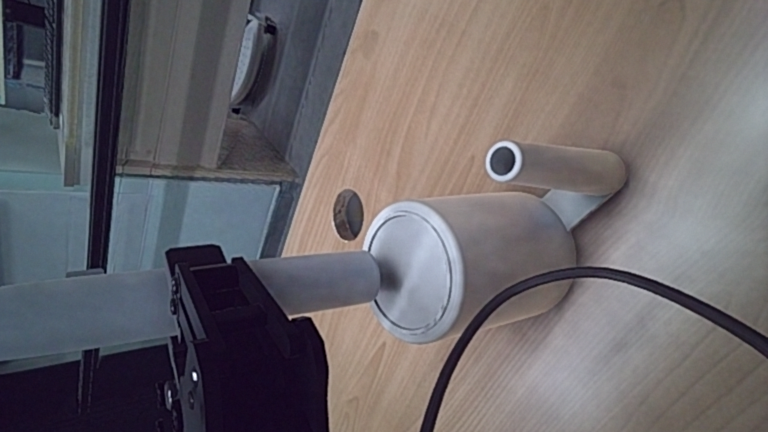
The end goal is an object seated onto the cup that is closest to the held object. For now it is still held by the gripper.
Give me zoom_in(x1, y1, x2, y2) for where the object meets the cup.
zoom_in(230, 170, 490, 430)
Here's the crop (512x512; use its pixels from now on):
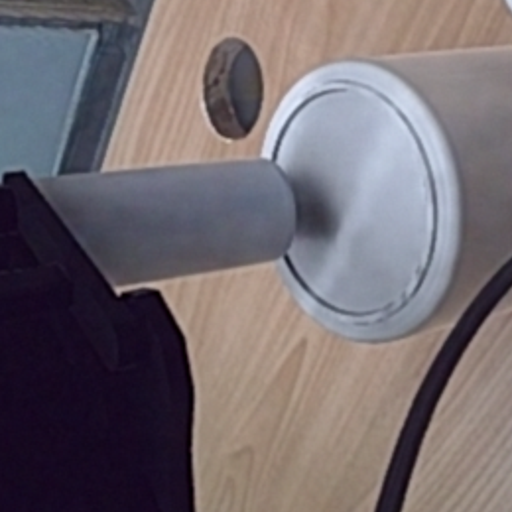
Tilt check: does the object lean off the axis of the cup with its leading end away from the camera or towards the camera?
towards
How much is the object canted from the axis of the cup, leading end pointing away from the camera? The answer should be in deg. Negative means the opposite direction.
-11
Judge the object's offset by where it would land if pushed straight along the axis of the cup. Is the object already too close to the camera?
No
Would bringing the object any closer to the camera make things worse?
No
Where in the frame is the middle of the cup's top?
[343, 200]
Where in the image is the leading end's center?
[272, 208]
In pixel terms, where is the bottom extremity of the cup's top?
[365, 345]
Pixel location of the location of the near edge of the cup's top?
[455, 184]
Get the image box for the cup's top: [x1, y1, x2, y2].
[256, 60, 457, 344]
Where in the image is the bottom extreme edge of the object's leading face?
[278, 260]
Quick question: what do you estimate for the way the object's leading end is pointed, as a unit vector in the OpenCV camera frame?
[0.85, -0.03, 0.52]
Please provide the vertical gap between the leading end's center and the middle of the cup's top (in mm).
10.7 mm
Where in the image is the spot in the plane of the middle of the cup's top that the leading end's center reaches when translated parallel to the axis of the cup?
[306, 203]
